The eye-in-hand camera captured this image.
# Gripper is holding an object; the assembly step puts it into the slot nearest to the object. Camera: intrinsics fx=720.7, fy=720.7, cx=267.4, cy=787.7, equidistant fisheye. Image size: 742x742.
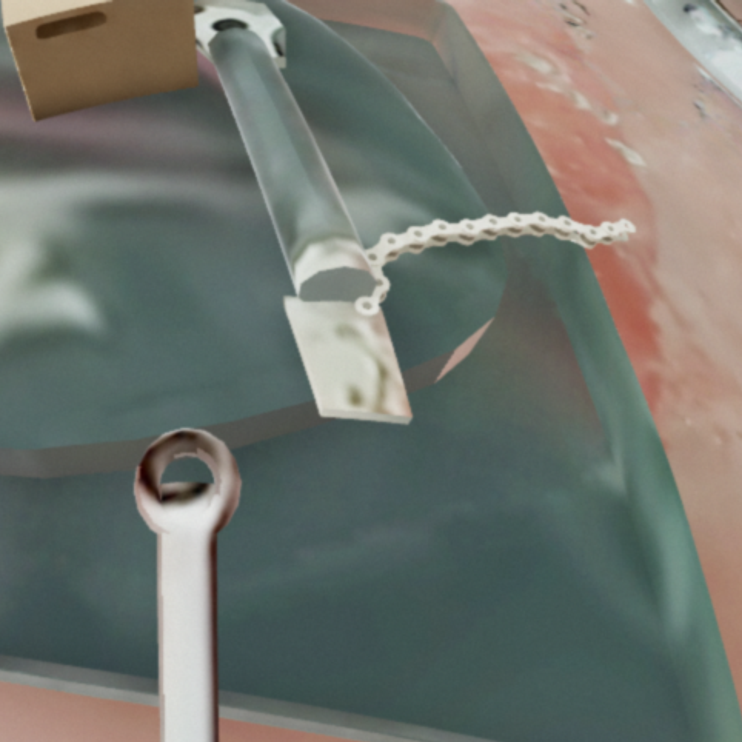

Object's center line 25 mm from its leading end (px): [185, 524]
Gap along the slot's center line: 202 mm
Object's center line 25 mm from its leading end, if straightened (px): [208, 516]

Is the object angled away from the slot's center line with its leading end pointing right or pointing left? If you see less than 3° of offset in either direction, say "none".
Right

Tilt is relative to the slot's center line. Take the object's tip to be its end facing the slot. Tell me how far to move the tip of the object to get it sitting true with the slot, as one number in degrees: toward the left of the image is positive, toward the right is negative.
13°
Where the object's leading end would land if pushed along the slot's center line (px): [84, 23]

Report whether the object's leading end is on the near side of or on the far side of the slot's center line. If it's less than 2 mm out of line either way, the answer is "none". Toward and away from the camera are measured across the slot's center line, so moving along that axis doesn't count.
none
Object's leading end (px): [186, 427]
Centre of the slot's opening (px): [70, 24]
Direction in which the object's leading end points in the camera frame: [0.00, -0.97, -0.23]

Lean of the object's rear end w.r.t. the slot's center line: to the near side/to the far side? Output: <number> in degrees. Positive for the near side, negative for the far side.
-11

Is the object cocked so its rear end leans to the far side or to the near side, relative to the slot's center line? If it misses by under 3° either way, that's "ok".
Far side
